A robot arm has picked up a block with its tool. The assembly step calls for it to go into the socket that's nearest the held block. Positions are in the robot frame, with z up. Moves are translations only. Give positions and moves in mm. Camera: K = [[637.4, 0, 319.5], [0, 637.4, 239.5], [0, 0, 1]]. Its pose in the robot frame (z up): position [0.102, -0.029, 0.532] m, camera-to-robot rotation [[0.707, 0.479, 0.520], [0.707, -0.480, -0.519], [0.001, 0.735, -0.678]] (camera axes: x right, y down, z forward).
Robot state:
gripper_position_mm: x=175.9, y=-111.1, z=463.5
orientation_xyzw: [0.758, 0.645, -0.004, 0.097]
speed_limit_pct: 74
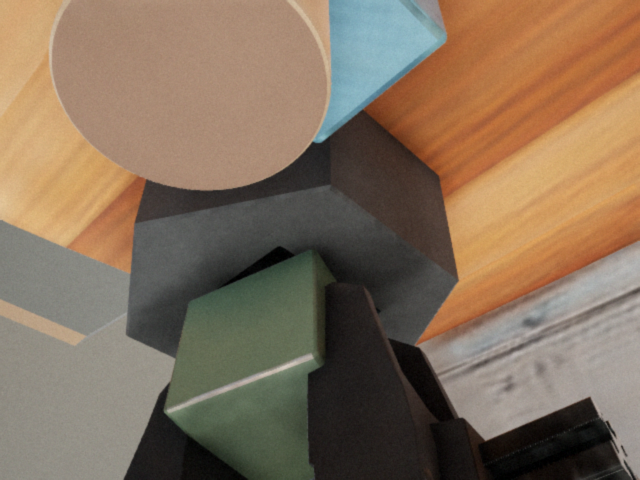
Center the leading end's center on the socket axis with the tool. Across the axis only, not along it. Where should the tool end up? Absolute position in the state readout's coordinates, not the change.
x=177.1, y=-113.4, z=463.5
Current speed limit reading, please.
74%
